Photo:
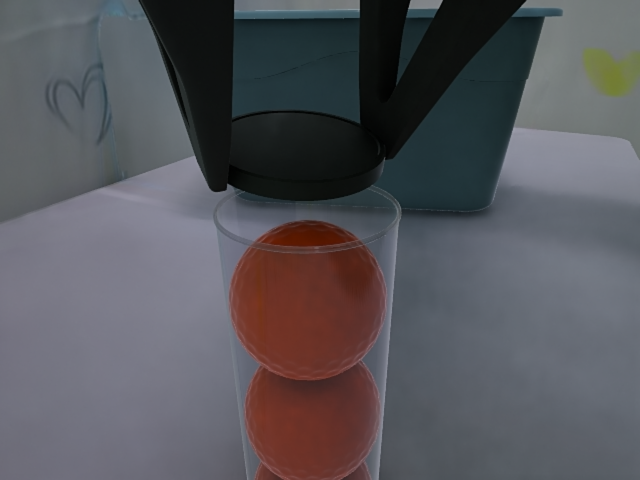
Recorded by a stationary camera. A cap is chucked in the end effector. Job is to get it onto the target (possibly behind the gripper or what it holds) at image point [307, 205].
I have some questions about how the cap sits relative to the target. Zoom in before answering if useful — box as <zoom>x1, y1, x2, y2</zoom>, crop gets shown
<zoom>110, 0, 500, 390</zoom>
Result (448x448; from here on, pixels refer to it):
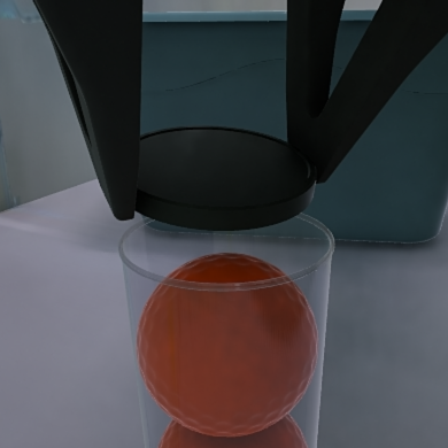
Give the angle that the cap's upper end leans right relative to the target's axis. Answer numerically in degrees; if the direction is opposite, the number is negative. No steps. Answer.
4
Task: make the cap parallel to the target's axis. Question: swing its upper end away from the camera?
Yes
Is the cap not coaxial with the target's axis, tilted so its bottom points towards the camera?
No
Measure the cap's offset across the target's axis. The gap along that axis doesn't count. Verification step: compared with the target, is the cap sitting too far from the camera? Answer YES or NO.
YES
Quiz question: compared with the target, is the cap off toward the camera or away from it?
Away from it
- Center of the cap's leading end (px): [214, 180]
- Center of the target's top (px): [226, 235]
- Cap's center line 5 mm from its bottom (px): [215, 160]
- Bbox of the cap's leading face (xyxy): [112, 143, 313, 230]
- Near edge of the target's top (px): [229, 285]
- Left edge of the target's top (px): [118, 238]
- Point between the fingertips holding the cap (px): [220, 186]
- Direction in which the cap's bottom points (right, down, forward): [-0.07, 0.81, 0.58]
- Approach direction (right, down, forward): [0.01, 0.90, 0.45]
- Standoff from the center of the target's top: 0.77 cm
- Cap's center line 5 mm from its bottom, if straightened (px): [214, 159]
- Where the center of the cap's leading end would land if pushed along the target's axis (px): [215, 211]
